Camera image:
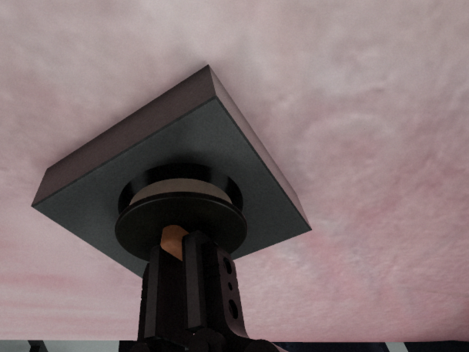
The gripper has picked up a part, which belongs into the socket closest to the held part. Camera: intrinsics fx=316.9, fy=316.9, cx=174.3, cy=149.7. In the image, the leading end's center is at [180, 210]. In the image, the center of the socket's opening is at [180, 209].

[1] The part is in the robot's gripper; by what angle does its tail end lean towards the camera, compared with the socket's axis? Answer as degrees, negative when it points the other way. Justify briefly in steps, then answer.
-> If it were straight, the part would be seen about 50° from end-on
It's seen about 55° from end-on
Its tail end leans 55 - 50 = 5° further from the camera, so its leading end points nearer to the camera
So: -5
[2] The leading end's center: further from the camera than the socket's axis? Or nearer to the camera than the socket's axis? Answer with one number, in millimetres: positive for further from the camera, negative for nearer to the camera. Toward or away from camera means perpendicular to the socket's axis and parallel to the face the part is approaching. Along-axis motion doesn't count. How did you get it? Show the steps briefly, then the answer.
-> Leading end at [180, 210], socket at [180, 209]
Gap along the axis ≈ 3.0 mm
Pushed straight in, it lands at [180, 206]
Its miss has a component of 3.4 px nearer to the camera
Scale that way ≈ 1.35 px/mm
Offset = 3.4 / 1.35 = 2.5 mm
So: -2.5
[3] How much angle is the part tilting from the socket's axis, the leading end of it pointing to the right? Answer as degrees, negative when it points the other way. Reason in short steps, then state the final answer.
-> Leading end at [180, 210]
20 mm back along its center line: [181, 249]
If it were straight, that would be at [182, 247]
The difference has a component of 1.2 px to the left
At about 2.33 px/mm, that's 1.2 / 2.33 = 0.5 mm
Its tail end leans asin(0.5 / 20) = 1° that way, so its leading end points to the right
So: 1
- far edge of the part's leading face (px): [182, 237]
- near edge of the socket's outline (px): [178, 162]
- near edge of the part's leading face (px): [179, 177]
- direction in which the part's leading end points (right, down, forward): [0.00, -0.70, 0.71]
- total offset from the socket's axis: 2.5 mm
